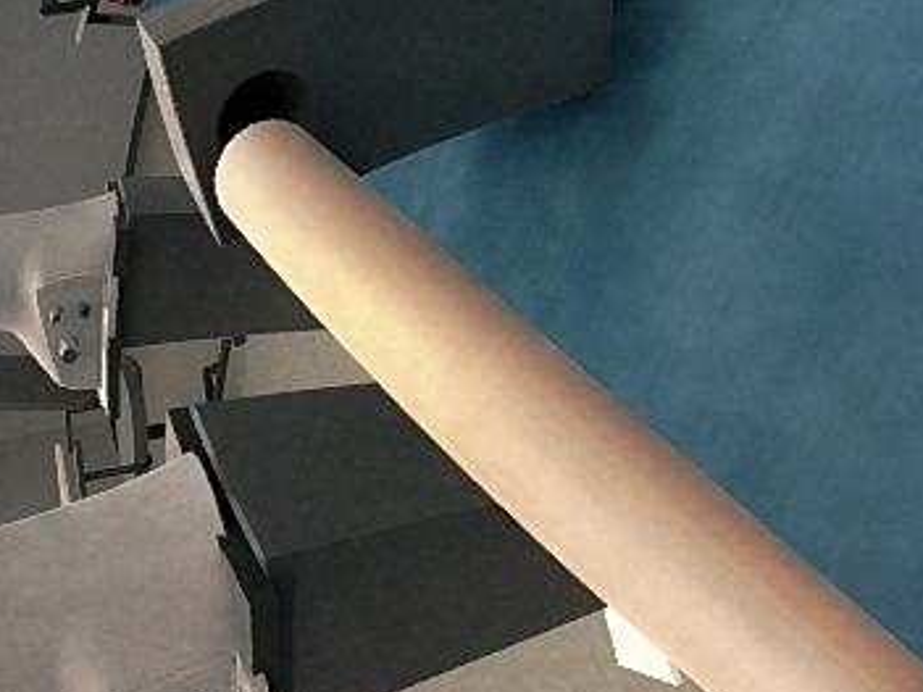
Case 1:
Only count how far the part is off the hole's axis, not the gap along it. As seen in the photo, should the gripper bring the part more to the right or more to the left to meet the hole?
It should bring it more to the right.
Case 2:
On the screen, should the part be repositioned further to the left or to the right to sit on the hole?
It should be repositioned further to the right.
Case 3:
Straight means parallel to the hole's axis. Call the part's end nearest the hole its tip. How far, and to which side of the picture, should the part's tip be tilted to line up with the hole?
4° to the right
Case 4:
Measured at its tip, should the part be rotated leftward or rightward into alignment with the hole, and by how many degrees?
Rightward, 4°
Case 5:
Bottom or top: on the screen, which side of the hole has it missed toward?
bottom
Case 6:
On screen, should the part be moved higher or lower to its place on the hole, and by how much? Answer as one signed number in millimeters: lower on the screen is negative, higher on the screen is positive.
+1.0 mm
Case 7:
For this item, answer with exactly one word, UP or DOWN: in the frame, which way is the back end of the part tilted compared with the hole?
DOWN
